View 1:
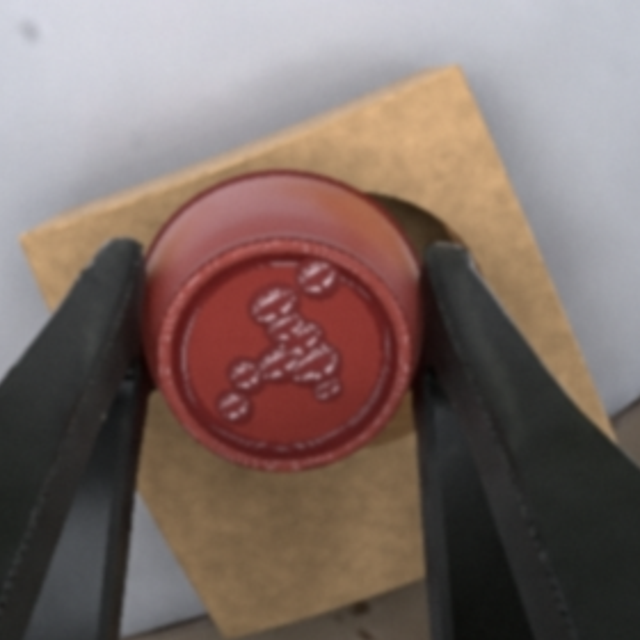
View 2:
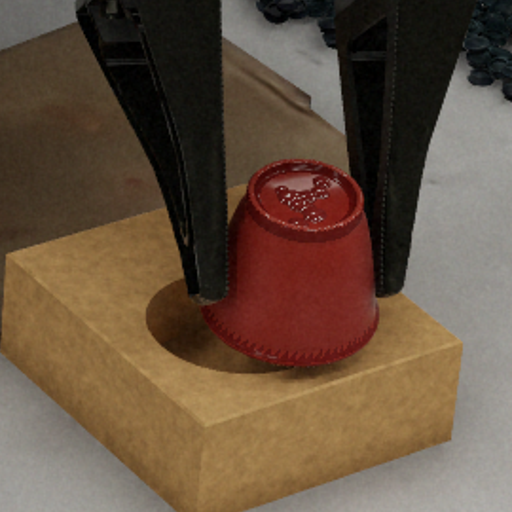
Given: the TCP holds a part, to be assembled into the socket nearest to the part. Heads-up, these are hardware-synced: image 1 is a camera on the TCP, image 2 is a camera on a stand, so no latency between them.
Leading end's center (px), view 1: (281, 308)
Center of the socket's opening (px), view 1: (349, 326)
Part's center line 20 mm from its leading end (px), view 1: (283, 337)
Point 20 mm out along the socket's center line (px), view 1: (365, 373)
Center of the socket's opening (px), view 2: (238, 321)
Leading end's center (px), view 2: (289, 310)
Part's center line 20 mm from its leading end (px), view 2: (299, 237)
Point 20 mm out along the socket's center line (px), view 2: (246, 243)
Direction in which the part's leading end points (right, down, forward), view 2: [-0.15, 0.76, 0.63]
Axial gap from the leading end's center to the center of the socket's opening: 5.4 mm
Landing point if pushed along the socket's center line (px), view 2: (287, 331)
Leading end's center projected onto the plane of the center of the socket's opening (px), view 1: (281, 298)
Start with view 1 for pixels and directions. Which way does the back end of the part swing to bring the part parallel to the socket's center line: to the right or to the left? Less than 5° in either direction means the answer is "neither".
neither
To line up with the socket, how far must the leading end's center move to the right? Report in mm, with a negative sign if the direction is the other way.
8.7
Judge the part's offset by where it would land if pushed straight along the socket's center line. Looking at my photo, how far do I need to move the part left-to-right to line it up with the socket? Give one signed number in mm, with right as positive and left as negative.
+8.7 mm
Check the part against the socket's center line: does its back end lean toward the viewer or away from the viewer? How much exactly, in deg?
6.4° toward
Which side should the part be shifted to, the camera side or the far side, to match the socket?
The far side, 6.1 mm.
